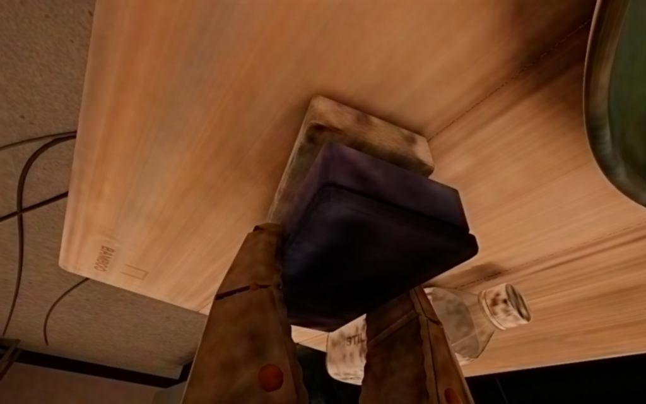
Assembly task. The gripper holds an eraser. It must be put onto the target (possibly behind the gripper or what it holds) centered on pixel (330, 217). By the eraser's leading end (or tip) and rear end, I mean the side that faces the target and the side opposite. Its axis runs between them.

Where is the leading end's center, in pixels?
(330, 240)
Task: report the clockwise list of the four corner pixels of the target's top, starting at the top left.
(309, 119), (440, 168), (343, 272), (257, 250)
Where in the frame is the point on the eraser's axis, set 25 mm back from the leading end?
(327, 284)
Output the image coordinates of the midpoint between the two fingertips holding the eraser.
(329, 248)
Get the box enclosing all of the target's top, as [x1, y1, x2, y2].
[257, 119, 440, 272]
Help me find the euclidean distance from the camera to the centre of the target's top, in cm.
15.9 cm
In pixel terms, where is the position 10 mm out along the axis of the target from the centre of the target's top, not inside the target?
(330, 231)
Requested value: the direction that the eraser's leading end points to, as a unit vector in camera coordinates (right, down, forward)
[0.08, -0.78, 0.63]
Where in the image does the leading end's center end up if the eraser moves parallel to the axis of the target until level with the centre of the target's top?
(331, 222)
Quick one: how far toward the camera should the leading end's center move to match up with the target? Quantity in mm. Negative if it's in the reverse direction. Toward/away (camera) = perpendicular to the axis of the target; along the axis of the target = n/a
4.7
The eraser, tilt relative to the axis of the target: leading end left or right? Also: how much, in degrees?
right, 1°
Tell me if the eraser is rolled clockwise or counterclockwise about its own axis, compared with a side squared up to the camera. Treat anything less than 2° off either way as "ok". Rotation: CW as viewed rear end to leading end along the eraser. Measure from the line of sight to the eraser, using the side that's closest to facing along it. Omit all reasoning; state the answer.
clockwise
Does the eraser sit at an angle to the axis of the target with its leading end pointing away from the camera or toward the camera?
toward
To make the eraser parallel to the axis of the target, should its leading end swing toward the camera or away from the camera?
away
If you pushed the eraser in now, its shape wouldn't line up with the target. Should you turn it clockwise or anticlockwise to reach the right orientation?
Turn it anticlockwise.
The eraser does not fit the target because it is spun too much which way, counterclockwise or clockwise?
clockwise
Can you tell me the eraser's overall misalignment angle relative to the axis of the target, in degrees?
4°
